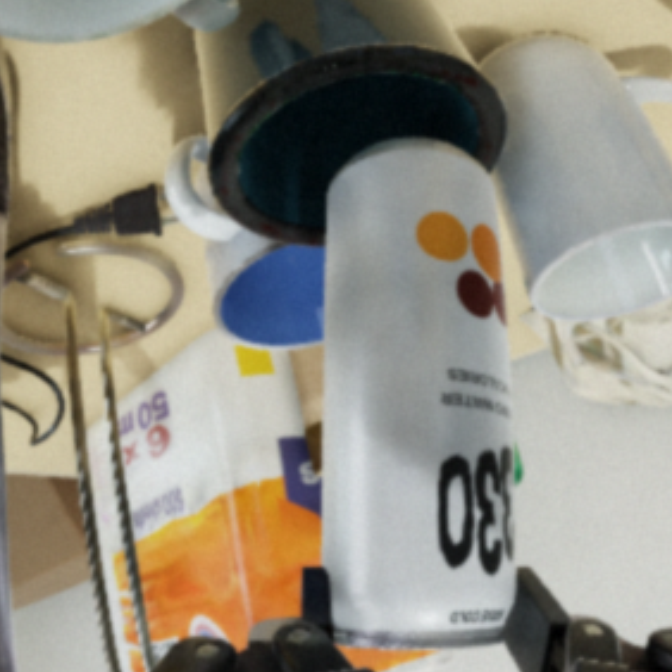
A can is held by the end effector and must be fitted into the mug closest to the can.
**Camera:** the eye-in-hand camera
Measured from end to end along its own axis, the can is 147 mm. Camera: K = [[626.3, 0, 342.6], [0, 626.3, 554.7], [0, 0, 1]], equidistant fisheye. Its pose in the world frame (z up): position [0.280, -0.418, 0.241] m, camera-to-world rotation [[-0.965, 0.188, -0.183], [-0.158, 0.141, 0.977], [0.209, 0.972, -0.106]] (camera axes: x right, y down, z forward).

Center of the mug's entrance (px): [361, 163]
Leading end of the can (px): [410, 179]
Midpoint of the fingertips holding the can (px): [415, 596]
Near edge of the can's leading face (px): [397, 136]
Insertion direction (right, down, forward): [-0.21, -0.97, 0.11]
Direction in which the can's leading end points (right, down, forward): [-0.01, -1.00, 0.06]
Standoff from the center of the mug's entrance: 12.3 mm
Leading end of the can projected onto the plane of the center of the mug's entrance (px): [400, 153]
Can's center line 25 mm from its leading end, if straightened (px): [430, 237]
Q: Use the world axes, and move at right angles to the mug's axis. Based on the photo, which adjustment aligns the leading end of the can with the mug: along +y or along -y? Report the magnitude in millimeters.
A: +y, 4.9 mm
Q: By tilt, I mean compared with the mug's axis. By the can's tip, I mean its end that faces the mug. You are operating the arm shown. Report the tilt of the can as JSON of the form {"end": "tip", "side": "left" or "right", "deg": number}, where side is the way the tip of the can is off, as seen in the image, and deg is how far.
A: {"end": "tip", "side": "right", "deg": 12}
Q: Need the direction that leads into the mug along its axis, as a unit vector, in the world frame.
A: [0.00, 0.00, -1.00]
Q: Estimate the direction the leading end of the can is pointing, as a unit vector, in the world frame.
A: [-0.19, -0.09, -0.98]
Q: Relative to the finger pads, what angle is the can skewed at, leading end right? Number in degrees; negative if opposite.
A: -1
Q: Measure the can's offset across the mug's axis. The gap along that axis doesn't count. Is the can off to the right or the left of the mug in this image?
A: The right
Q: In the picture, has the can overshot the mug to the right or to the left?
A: It has overshot to the right.
